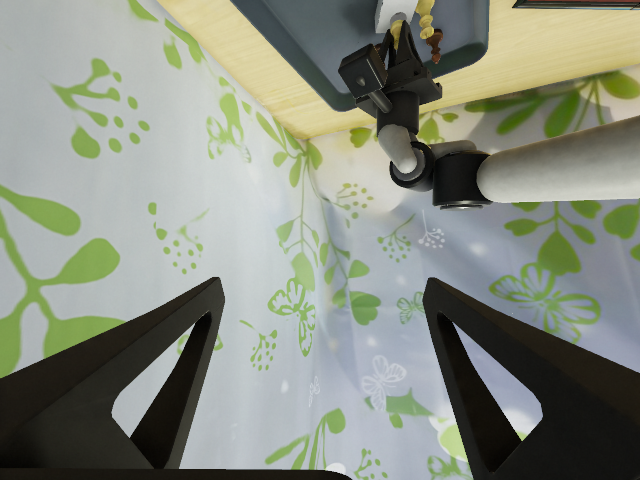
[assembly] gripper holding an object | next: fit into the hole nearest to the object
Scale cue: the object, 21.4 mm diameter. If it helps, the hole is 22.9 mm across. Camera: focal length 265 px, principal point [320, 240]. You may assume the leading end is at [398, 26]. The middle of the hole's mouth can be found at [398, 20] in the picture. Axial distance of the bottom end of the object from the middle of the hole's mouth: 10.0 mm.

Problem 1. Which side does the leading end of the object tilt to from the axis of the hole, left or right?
Right
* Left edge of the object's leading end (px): [390, 28]
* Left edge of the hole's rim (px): [389, 22]
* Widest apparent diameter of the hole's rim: 19 px
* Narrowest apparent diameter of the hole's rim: 14 px
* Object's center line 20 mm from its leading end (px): [398, 40]
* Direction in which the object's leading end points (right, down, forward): [0.05, -1.00, 0.06]
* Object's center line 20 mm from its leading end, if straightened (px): [399, 39]
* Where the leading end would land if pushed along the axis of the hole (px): [397, 20]
